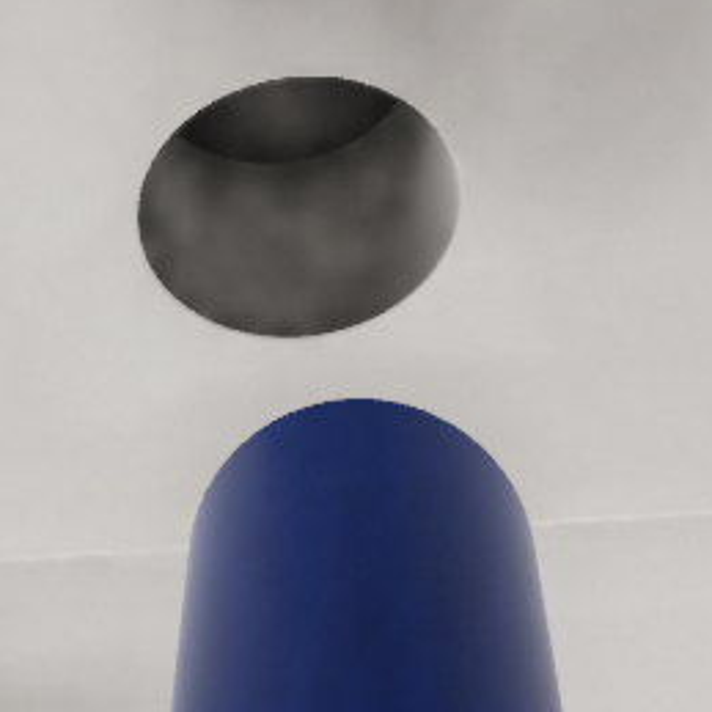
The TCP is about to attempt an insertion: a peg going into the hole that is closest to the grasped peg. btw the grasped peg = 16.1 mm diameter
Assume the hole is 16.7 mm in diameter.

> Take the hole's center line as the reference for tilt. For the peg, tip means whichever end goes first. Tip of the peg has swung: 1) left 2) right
2

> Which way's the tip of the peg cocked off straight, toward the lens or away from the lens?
Away

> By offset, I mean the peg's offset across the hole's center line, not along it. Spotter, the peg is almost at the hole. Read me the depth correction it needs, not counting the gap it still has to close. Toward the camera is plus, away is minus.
+6.2 mm

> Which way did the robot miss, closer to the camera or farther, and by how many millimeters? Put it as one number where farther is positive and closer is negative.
+6.2 mm
